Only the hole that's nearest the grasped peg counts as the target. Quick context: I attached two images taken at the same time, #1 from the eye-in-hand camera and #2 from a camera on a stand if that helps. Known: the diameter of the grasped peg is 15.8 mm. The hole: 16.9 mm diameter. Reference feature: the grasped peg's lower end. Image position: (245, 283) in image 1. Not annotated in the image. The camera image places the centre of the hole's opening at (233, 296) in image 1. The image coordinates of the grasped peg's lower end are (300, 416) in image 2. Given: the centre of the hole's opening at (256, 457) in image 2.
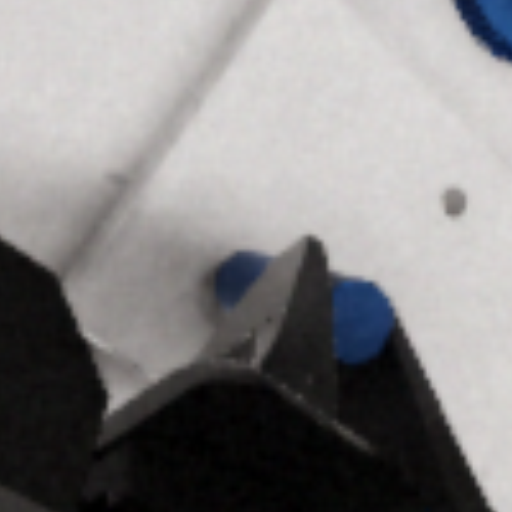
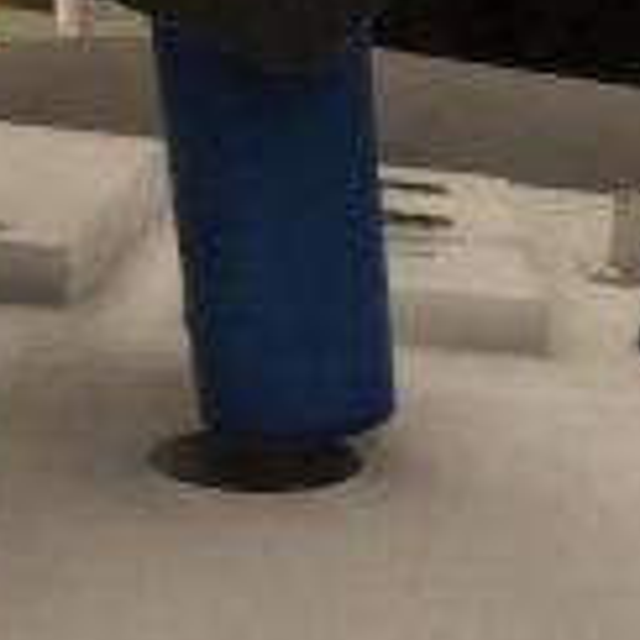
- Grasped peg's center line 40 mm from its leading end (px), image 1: (331, 313)
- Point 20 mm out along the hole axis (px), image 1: (273, 301)
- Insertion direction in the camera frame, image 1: [-0.54, 0.03, 0.84]
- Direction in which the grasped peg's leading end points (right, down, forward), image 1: [-0.51, -0.07, 0.86]
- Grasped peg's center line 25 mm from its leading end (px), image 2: (270, 111)
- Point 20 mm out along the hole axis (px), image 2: (260, 220)
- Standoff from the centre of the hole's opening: 3.7 mm
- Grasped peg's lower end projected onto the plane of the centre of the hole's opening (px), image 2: (299, 457)
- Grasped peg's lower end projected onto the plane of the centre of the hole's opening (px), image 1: (238, 282)

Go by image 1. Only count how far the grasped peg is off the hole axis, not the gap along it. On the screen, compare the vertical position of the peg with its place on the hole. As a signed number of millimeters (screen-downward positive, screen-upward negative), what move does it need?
+3.3 mm

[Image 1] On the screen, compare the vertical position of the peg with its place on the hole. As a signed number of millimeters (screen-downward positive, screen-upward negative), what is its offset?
-3.3 mm

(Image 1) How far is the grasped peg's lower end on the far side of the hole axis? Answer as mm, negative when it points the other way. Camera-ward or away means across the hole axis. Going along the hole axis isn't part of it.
+0.9

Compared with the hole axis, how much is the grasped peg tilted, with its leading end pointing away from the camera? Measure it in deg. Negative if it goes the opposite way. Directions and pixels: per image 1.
+1.3

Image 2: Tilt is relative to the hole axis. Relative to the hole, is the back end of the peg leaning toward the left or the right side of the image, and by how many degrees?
Toward the left side, 6.3 degrees

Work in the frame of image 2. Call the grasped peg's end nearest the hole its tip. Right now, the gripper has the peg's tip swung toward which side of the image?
Right
